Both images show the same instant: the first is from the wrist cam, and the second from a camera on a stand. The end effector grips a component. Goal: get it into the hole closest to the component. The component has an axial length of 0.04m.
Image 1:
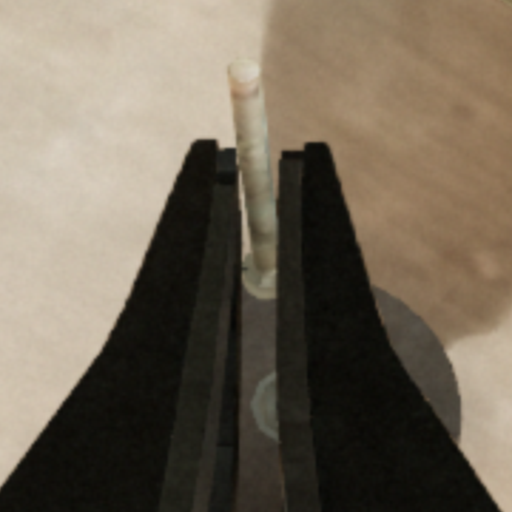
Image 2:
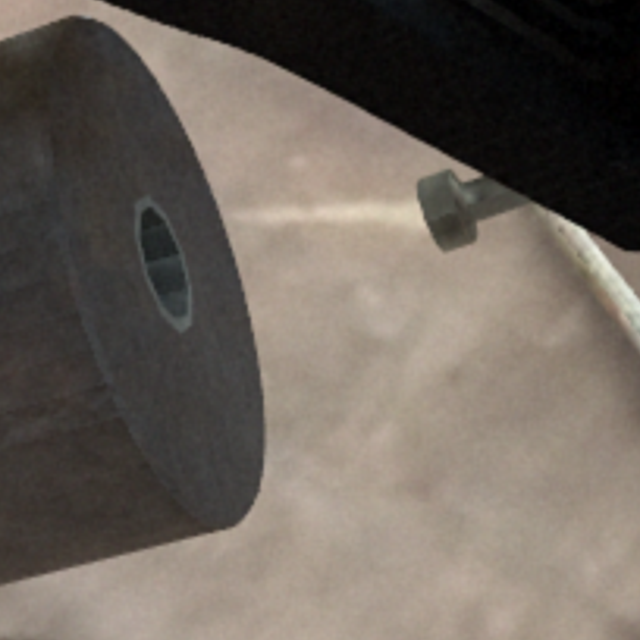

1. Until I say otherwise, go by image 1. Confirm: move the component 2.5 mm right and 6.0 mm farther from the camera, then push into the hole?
No. That move goes the wrong way. Swing the component's rear end 2° farther from the camera, pivoting on its leading end. Shift the component 2.5 mm right and 6.0 mm closer to the camera. Then slide it straight in.
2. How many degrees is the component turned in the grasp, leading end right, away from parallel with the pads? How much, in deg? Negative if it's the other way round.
2
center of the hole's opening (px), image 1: (296,404)
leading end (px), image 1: (268,278)
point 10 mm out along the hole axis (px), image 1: (294,365)
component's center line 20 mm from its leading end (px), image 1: (257,184)
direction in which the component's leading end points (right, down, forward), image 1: [0.03, 0.67, 0.74]
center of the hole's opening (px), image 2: (164,263)
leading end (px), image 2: (429,216)
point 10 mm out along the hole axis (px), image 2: (277,229)
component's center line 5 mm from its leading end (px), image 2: (488,196)
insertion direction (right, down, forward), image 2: [-0.88, 0.31, 0.37]
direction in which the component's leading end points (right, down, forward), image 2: [-0.86, 0.35, 0.37]
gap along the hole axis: 21.0 mm
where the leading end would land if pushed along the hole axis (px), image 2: (193,286)
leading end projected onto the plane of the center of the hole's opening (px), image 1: (275,366)
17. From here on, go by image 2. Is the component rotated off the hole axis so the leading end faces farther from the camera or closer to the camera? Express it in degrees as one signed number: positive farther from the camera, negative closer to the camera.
0
